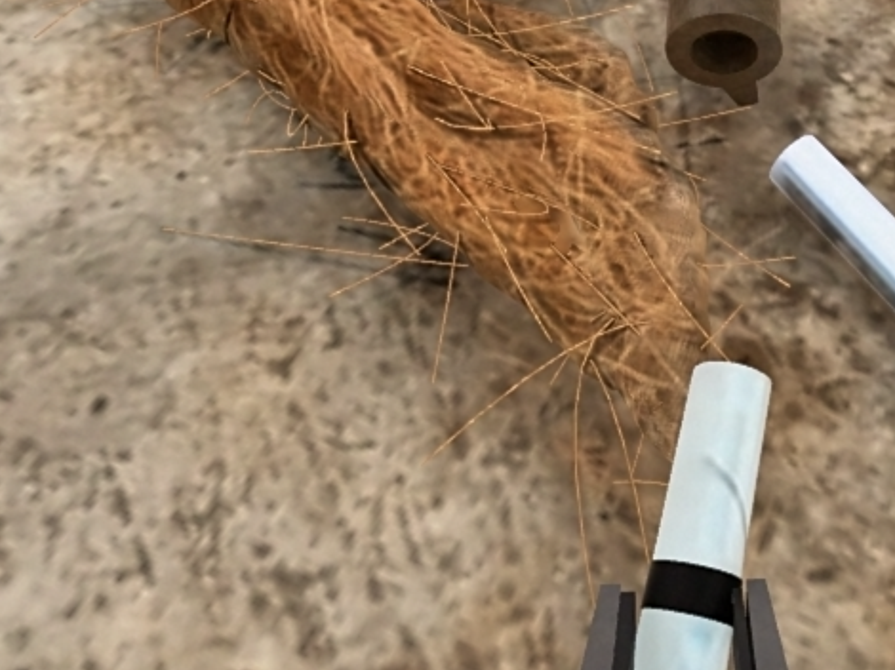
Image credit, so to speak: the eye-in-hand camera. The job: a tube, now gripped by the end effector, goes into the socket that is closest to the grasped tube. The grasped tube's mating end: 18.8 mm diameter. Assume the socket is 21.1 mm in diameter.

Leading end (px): (732, 376)
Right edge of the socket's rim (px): (758, 52)
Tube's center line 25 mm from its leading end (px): (712, 486)
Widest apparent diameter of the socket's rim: 69 px
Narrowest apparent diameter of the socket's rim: 44 px
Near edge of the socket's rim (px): (723, 29)
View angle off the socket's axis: 50 deg
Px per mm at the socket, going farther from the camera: 2.1
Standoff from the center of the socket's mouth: 100.1 mm
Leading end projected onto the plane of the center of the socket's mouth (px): (730, 53)

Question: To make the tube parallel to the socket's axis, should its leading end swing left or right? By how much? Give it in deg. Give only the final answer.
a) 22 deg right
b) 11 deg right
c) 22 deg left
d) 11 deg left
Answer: d

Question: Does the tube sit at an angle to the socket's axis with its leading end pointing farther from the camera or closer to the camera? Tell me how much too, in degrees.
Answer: 1 deg farther

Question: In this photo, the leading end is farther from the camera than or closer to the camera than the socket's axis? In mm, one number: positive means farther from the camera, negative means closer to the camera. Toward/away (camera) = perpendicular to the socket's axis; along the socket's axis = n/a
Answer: 0.3

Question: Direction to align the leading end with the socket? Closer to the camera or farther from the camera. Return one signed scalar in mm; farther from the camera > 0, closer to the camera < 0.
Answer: -0.3

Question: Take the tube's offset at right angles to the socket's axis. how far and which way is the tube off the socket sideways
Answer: 1.9 mm right

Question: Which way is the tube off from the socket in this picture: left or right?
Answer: right
